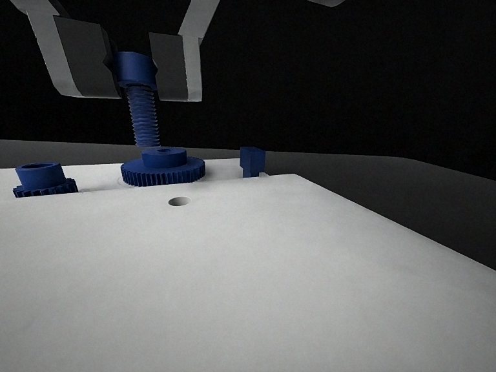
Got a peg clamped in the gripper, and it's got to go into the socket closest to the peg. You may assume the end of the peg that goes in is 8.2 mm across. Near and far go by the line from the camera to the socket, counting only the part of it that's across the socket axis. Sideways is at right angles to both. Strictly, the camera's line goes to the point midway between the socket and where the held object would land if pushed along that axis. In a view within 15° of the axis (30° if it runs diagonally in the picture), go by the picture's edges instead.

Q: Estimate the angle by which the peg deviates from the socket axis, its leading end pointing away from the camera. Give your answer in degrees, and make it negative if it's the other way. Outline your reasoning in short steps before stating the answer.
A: If it were straight, the peg would be seen about 81° from end-on
It's seen about 89° from end-on
Its rear end leans 89 - 81 = 8° away from the camera, so its leading end points towards the camera
Answer: -8
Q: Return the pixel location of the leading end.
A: [148, 146]
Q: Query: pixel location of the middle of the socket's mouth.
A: [179, 200]
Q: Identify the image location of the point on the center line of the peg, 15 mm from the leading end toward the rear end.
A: [142, 103]
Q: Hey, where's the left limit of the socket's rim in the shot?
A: [168, 202]
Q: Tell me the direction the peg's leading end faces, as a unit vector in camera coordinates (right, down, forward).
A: [0.02, 0.97, 0.25]
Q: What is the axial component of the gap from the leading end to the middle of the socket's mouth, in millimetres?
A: 22.8
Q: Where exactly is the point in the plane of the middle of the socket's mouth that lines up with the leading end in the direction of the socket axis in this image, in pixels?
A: [157, 201]
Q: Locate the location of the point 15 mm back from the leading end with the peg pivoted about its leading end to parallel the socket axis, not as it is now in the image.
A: [141, 102]
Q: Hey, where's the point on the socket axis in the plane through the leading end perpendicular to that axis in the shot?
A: [174, 147]
